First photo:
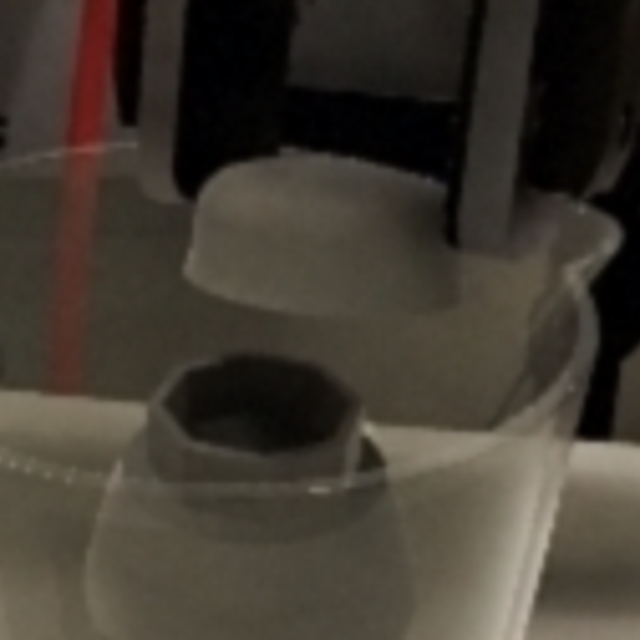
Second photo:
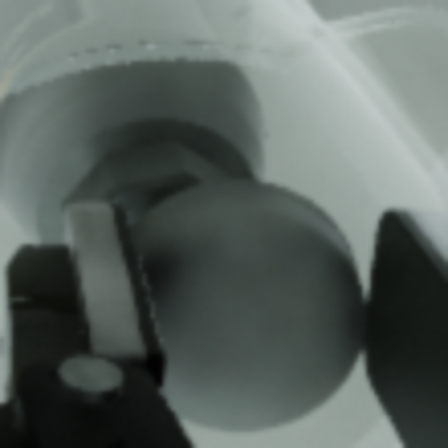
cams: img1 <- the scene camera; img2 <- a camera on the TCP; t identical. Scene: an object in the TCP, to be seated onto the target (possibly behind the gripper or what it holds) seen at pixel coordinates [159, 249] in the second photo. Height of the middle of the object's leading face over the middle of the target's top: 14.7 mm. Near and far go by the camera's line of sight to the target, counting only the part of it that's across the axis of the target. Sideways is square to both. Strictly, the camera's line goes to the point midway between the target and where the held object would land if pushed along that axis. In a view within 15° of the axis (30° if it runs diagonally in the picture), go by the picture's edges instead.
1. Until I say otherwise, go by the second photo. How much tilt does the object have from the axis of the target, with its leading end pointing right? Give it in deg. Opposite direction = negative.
0

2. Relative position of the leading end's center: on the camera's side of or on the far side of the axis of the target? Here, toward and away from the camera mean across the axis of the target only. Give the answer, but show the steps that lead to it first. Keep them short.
The second photo: leading end at (231, 294), target at (159, 249)
The first photo: leading end at (325, 277), target at (256, 403)
Let g be the gap along the axis, d the offset away from the second photo's camera, and s the offset to the right in the second photo
s ≈ 6.3 mm
In the second photo it looks 7.4 mm out along the axis: 0.63 g + 0.78 d - 0.02 s = 7.4
In the first photo it looks 13.3 mm out along the axis: 0.86 g - 0.51 d - 0.05 s = 13.3
Solving: g = 14.6 mm, d = -2.1 mm
Answer: camera's side

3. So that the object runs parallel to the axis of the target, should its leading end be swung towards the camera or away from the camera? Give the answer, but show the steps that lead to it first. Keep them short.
If it were straight, the object would be seen about 41° from end-on
It's seen about 30° from end-on
Its tail end leans 41 - 30 = 11° towards the camera, so its leading end points away from the camera
Answer: towards
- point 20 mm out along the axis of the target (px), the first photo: (266, 232)
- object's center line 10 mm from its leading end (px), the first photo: (334, 183)
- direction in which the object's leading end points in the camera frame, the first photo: [-0.15, 0.95, 0.26]
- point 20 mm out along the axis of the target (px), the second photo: (194, 353)
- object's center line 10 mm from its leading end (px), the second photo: (248, 337)
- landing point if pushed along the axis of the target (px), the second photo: (202, 222)
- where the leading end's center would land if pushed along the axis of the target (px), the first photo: (316, 399)

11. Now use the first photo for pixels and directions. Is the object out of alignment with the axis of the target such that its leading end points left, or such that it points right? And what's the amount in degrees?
1 degree left

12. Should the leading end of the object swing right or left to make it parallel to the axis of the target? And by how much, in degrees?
1 degree right
